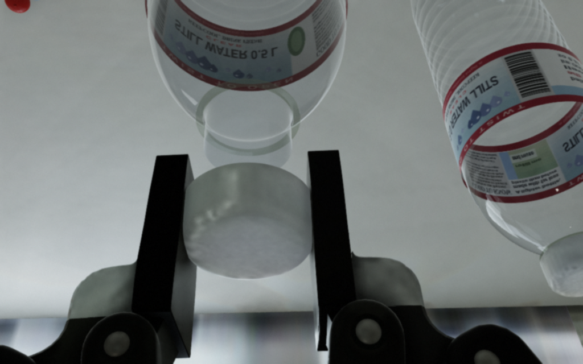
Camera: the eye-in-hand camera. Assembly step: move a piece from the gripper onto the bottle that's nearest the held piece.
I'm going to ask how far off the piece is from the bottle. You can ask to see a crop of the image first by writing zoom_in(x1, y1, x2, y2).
zoom_in(90, 0, 350, 260)
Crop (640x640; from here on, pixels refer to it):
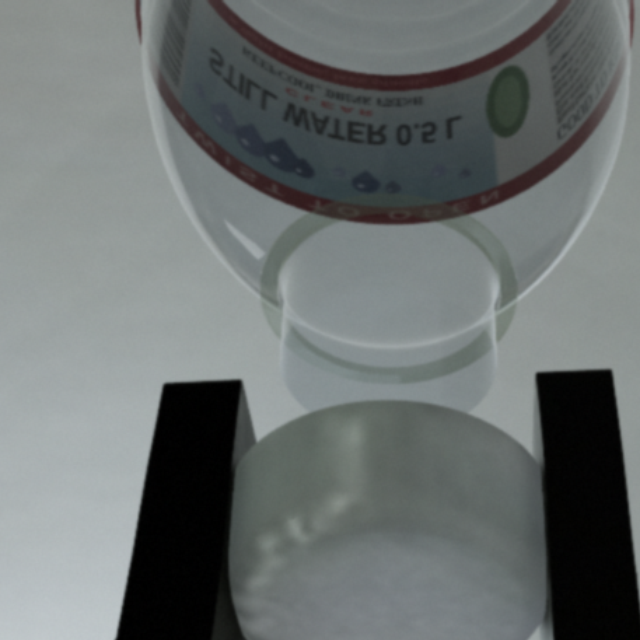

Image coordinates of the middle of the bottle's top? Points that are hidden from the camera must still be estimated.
(388, 366)

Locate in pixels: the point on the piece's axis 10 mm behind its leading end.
(388, 596)

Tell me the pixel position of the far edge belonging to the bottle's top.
(388, 437)

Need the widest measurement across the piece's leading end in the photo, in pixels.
320

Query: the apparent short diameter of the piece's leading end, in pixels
197

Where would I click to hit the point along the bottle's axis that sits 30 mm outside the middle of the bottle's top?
(386, 612)

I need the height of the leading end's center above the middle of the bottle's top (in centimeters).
2.25

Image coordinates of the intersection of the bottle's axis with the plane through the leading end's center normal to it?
(386, 543)

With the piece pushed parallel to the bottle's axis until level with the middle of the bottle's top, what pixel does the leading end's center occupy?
(391, 324)

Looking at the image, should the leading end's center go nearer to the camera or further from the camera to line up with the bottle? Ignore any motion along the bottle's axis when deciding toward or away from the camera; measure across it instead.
Further

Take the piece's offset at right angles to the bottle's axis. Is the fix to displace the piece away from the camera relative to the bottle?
Yes

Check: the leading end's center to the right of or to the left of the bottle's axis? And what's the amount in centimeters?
0.02 cm right

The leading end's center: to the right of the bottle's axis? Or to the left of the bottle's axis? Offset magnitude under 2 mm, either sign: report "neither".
neither
